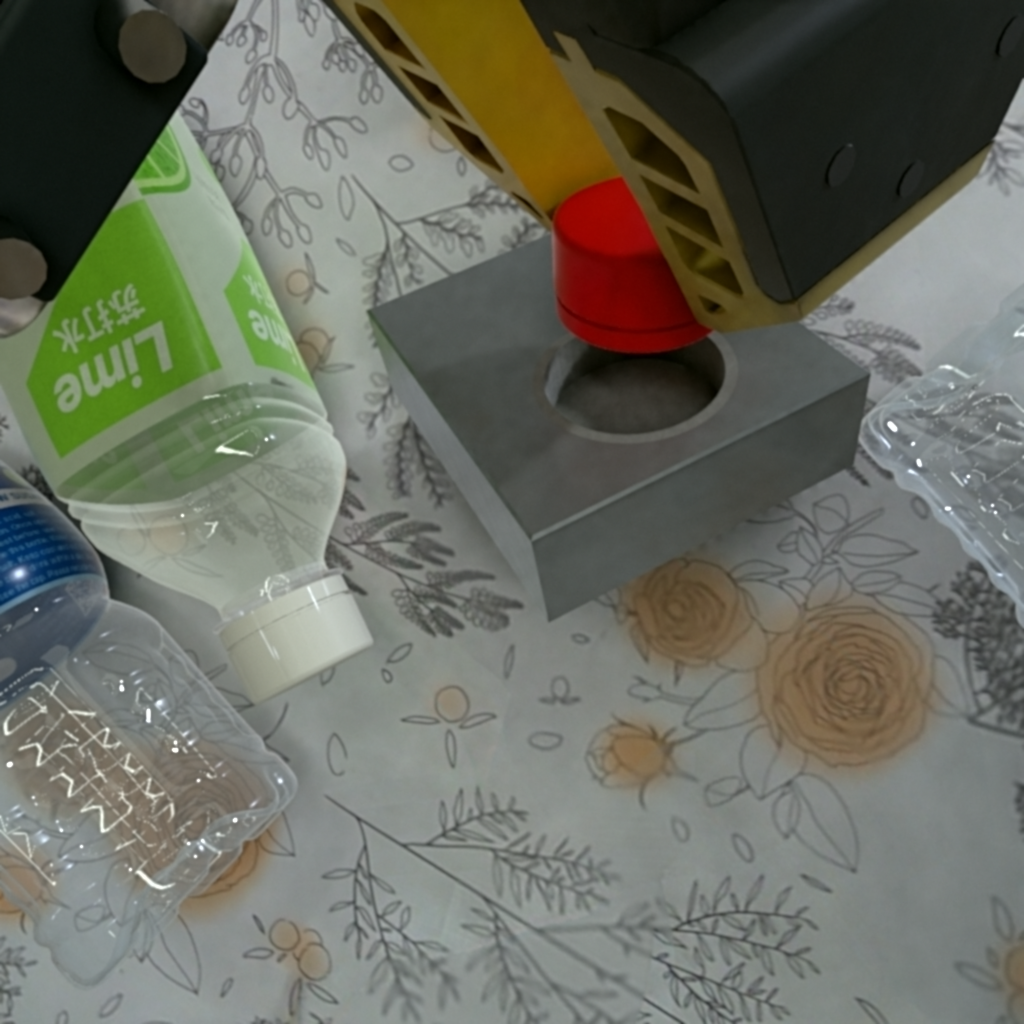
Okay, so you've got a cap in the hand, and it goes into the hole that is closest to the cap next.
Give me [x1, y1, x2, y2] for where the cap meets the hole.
[490, 200, 830, 540]
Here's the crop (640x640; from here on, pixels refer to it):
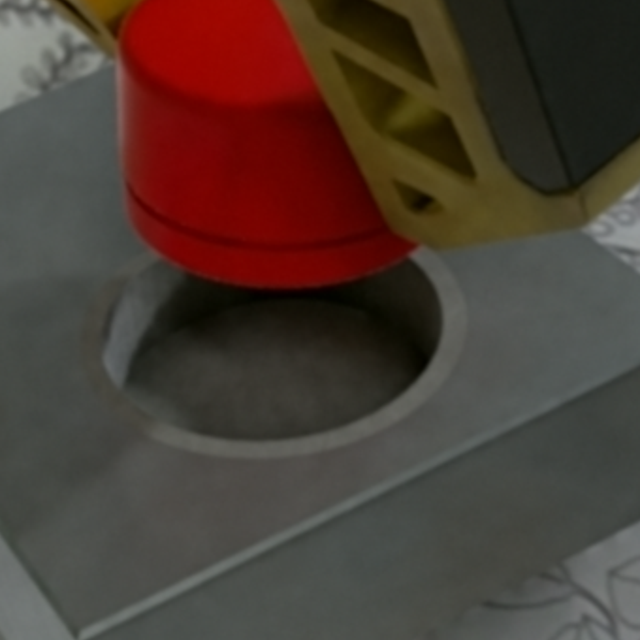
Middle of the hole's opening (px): [269, 323]
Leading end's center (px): [286, 193]
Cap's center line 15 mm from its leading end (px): [289, 41]
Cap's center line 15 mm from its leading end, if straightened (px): [277, 45]
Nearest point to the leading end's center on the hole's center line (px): [262, 231]
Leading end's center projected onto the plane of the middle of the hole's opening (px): [291, 285]
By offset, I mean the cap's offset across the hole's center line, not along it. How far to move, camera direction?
5 mm toward the camera.
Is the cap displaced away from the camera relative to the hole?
Yes
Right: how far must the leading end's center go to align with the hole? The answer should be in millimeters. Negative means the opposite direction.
-2
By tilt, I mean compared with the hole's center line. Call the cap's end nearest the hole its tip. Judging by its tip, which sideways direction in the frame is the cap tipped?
Left
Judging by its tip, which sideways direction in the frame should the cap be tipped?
Right
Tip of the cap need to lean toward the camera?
No
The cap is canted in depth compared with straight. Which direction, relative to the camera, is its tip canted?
Toward the camera
